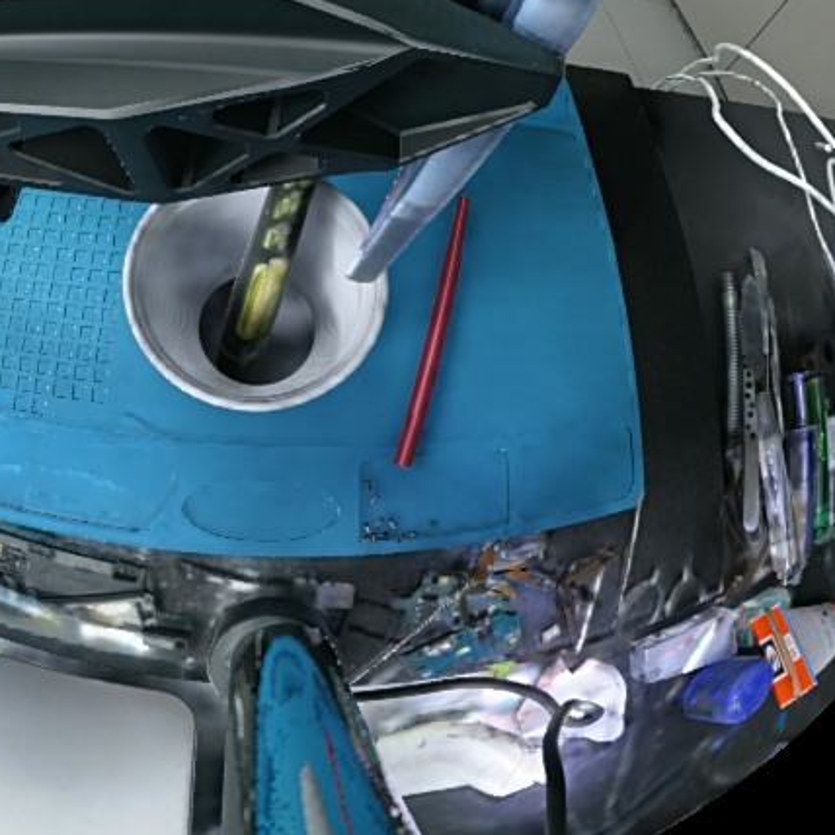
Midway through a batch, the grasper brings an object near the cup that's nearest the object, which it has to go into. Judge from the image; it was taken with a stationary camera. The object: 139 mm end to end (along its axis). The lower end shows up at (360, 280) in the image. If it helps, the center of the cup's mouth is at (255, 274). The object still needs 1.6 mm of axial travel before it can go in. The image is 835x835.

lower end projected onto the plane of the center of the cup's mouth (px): (359, 282)

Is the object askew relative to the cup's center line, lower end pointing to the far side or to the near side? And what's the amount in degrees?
0 degrees

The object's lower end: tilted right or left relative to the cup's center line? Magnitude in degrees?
1 degree left
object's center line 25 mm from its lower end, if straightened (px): (381, 244)

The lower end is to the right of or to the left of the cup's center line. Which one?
right

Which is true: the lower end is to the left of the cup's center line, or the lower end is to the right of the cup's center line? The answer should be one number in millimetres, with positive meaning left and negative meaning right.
-26
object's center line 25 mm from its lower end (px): (383, 245)
